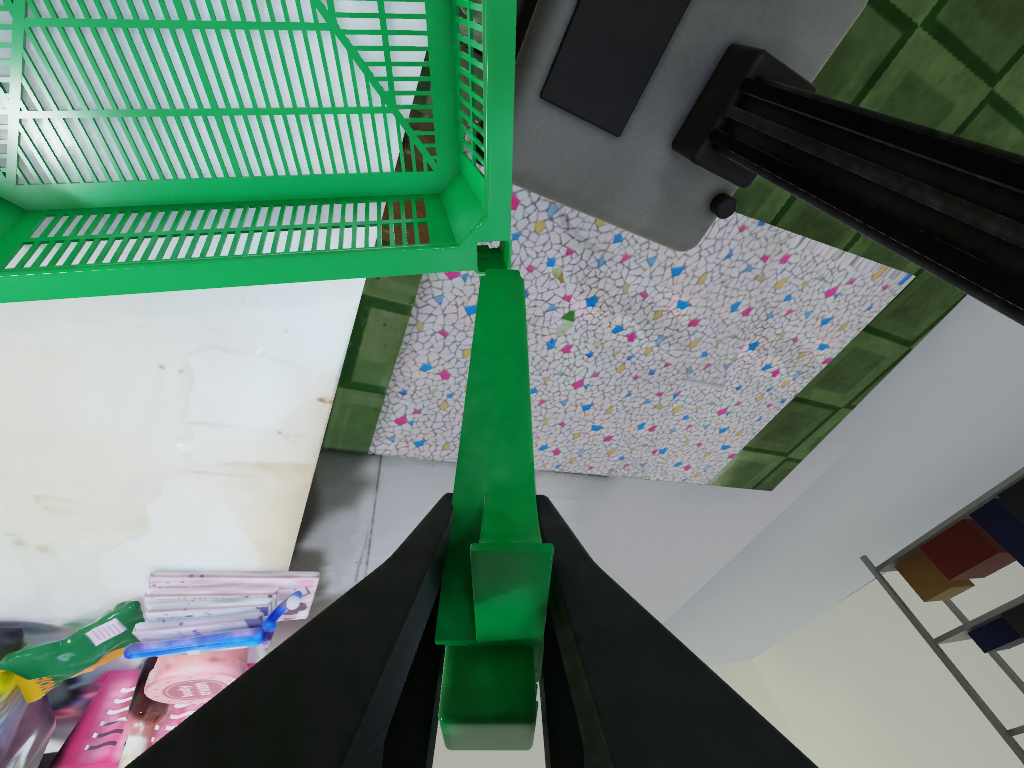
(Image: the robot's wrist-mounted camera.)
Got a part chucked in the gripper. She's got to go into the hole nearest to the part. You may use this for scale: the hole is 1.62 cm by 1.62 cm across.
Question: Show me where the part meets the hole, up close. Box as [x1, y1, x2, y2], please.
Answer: [440, 220, 590, 370]
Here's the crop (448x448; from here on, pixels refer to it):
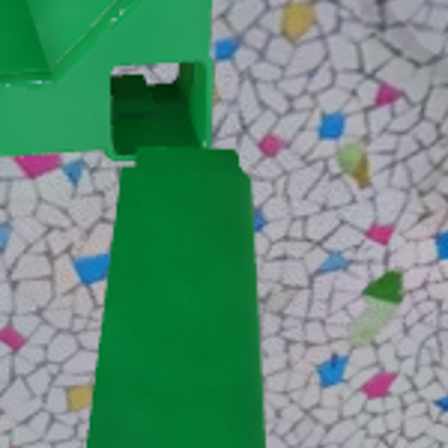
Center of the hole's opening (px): [158, 108]
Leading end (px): [188, 194]
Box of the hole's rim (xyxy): [109, 60, 206, 155]
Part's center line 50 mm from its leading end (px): [182, 366]
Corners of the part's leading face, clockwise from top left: [136, 146], [239, 147], [237, 240], [138, 239]
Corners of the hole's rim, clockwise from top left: [109, 66], [206, 60], [204, 149], [112, 155]
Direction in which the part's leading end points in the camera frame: [0.00, -0.61, 0.80]
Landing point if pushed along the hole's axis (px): [159, 113]

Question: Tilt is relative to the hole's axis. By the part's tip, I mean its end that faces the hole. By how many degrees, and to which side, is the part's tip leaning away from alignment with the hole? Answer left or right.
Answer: 9.1 degrees, right

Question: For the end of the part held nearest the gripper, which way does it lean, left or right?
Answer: left

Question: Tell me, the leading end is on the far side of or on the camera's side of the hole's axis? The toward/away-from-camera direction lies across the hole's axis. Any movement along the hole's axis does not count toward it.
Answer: Far side

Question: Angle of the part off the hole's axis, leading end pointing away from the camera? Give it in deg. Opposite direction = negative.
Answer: 8.0

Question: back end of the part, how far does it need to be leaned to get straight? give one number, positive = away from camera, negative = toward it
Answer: +8.0°
